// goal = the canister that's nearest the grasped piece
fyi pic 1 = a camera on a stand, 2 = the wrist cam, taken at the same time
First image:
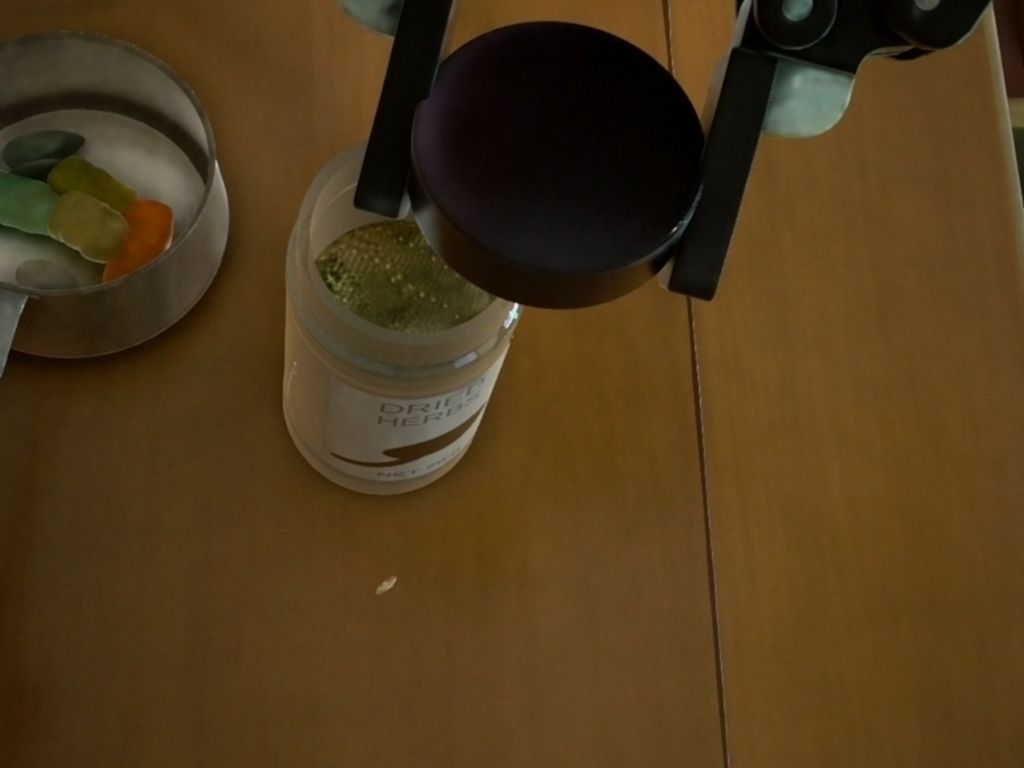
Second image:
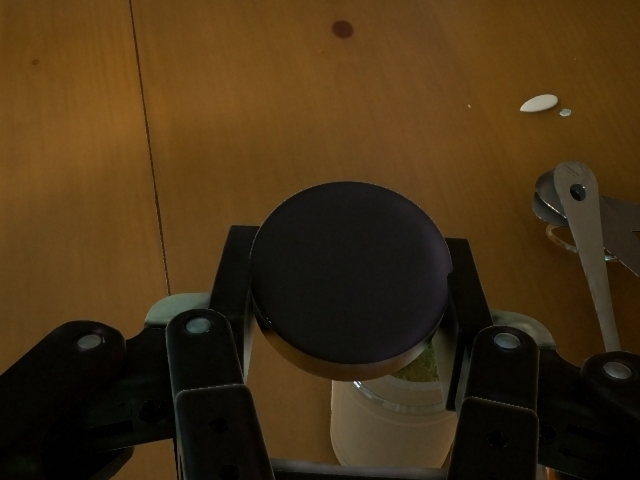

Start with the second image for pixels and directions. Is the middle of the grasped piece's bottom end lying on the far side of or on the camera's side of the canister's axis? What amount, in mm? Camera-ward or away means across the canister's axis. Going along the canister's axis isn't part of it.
camera's side, 7.1 mm

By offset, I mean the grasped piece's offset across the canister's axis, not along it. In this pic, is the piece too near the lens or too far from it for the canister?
Too near

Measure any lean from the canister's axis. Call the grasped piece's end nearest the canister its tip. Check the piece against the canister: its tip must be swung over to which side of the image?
Right

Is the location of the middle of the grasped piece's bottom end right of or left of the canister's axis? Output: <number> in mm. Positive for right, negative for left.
-17.6

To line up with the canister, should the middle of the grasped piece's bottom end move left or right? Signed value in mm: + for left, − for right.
-17.6
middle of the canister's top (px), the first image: [414, 236]
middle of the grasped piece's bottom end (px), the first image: [549, 183]
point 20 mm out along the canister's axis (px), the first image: [425, 182]
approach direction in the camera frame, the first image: [-0.14, 0.33, 0.93]
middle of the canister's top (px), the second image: [417, 319]
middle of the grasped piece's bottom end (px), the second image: [347, 288]
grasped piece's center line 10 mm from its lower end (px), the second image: [350, 269]
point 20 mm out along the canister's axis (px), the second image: [426, 279]
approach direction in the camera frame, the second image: [0.00, 0.56, 0.83]
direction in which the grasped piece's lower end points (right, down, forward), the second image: [-0.03, 0.48, 0.87]
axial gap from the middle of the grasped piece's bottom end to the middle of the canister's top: 22.0 mm
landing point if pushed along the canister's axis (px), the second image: [344, 332]
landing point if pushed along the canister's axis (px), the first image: [528, 241]
